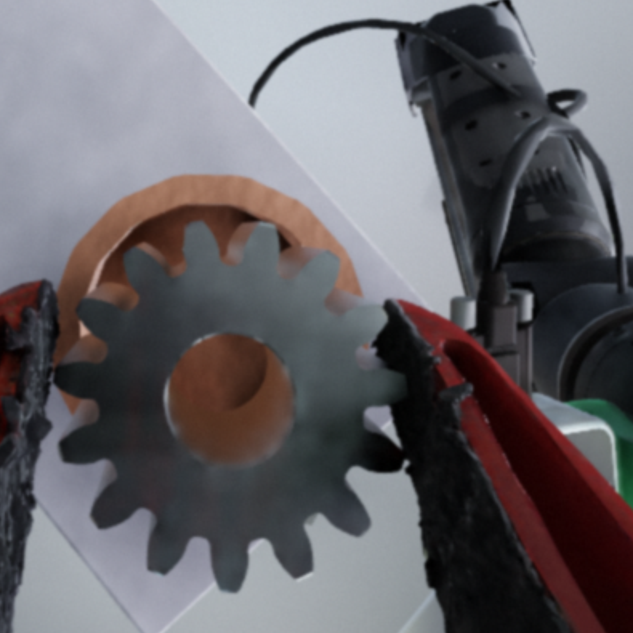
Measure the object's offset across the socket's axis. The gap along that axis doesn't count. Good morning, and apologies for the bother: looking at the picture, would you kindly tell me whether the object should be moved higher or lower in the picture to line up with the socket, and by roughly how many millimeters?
Higher, by 2 mm

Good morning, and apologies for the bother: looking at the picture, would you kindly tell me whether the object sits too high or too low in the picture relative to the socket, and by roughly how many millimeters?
Too low, by 2 mm

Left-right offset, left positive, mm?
-1 mm

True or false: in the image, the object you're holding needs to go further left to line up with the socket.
True
